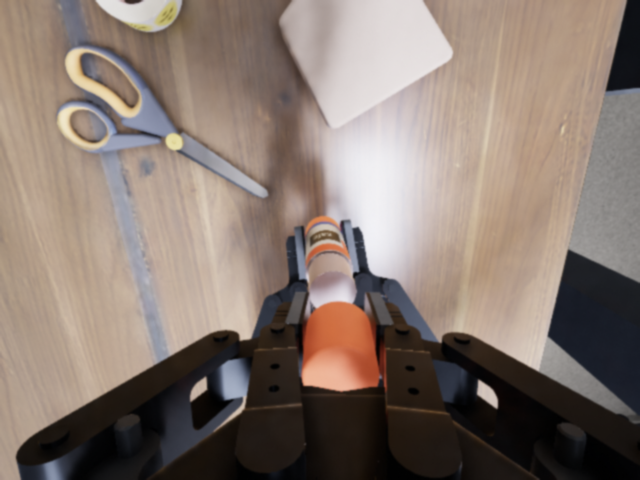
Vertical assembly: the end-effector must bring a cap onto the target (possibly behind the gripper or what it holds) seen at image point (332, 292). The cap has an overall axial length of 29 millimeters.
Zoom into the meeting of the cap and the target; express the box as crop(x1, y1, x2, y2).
crop(260, 230, 430, 400)
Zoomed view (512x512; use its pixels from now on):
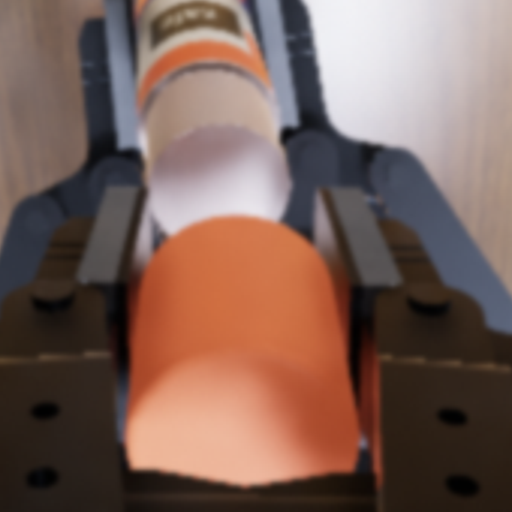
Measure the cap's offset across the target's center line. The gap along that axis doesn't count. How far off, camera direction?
2.2 mm too far from the camera.
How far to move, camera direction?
2.2 mm toward the camera.
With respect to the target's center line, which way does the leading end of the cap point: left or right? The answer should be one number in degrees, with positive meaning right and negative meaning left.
3.8
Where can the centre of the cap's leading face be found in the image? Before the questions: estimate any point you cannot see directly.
(236, 299)
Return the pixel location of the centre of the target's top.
(219, 189)
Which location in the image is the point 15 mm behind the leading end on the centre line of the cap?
(239, 369)
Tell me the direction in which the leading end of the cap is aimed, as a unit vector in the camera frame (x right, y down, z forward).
[0.03, -0.32, 0.95]
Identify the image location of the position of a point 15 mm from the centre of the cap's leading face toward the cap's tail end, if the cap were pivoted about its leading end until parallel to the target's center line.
(247, 370)
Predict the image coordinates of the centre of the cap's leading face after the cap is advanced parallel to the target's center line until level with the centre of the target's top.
(220, 201)
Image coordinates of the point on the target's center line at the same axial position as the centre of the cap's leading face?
(235, 286)
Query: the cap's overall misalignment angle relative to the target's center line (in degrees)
4.0°
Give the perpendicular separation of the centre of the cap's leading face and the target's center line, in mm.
2.2 mm
